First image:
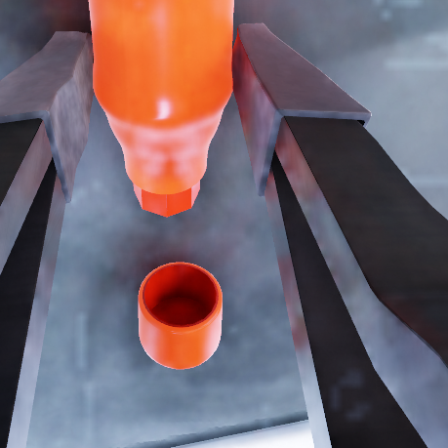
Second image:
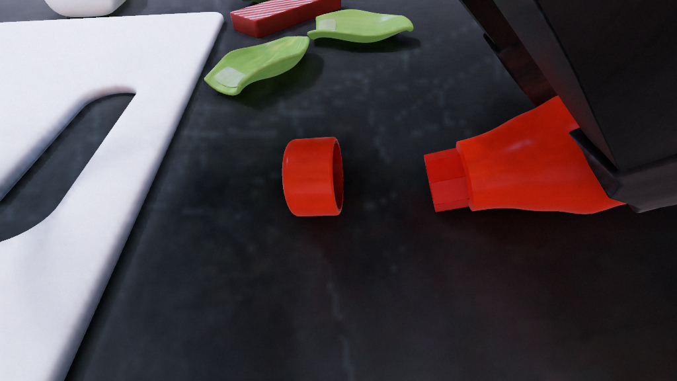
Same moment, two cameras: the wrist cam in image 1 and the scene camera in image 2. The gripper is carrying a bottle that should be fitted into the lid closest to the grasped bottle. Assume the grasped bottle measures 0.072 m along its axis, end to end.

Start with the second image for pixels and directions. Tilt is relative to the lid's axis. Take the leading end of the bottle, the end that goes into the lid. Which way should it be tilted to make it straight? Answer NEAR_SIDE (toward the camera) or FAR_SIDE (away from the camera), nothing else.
NEAR_SIDE
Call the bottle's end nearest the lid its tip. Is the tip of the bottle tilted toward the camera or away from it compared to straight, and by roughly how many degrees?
Away from the camera, 7°
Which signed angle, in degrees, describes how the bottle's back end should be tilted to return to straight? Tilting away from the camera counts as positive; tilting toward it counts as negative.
+7°
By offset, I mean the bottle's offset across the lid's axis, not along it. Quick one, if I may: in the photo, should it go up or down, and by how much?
Up, 3.0 mm
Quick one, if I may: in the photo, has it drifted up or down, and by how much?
Down, 3.0 mm
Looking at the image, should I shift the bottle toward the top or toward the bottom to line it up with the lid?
Shift it toward the top of the image.
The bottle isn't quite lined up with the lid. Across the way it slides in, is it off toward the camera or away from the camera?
away
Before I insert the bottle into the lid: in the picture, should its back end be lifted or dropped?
Dropped
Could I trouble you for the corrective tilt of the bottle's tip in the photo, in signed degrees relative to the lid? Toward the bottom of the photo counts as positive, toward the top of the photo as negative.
-10°
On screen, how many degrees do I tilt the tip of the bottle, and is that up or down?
10°, up
